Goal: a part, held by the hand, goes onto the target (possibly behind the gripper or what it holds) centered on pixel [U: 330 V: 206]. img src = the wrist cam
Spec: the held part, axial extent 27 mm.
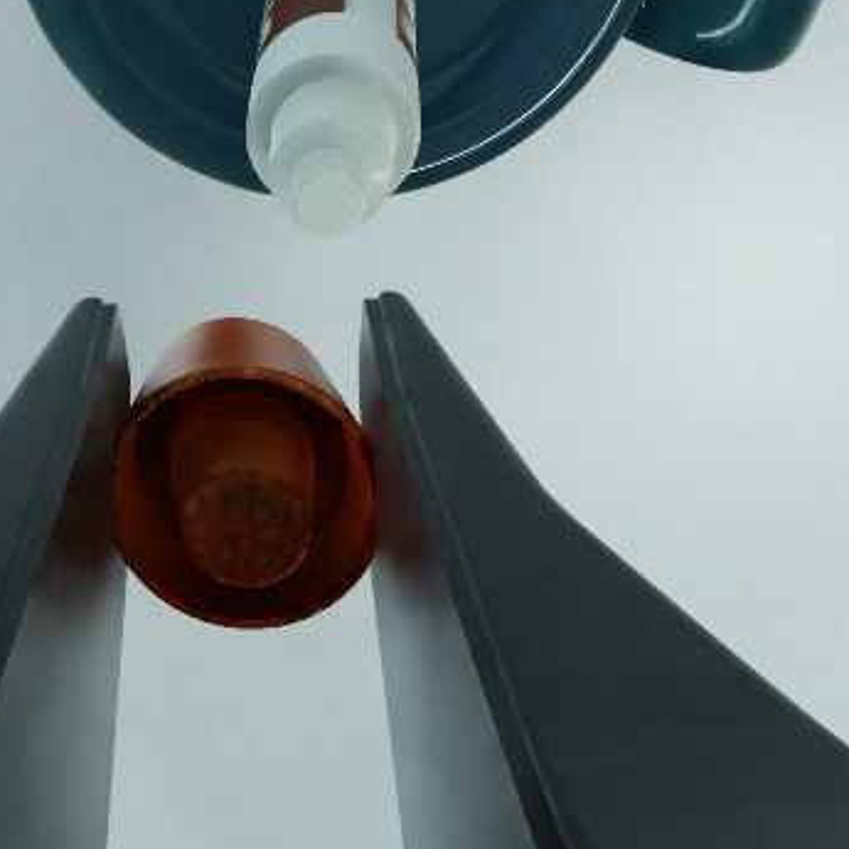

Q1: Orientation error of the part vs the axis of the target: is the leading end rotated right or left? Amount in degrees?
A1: 1° right

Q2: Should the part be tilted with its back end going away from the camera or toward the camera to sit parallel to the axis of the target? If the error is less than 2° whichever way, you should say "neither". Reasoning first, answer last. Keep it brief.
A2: If it were straight, the part would be seen about 32° from end-on
It's seen about 18° from end-on
Its back end leans 32 - 18 = 14° toward the camera, so its leading end points away from the camera
So: Away

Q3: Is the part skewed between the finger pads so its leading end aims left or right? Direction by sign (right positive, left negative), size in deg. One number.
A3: 2

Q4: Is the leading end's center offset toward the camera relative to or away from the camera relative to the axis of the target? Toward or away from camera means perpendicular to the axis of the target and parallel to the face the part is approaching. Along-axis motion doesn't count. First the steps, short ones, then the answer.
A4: Leading end at [240, 408], target at [330, 206]
Gap along the axis ≈ 31.2 mm
Pushed straight on, it lands at [244, 225]
Its miss has a component of 17.0 px away from the camera
Scale that way ≈ 9.93 px/mm
Offset = 17.0 / 9.93 = 1.7 mm
So: Away

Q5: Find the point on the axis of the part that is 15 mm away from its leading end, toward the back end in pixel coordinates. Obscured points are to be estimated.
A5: [231, 475]

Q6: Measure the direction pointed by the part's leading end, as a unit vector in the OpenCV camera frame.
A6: [0.01, -0.33, 0.94]

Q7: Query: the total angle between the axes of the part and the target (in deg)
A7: 14

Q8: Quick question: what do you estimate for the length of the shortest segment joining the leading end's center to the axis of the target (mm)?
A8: 8.0
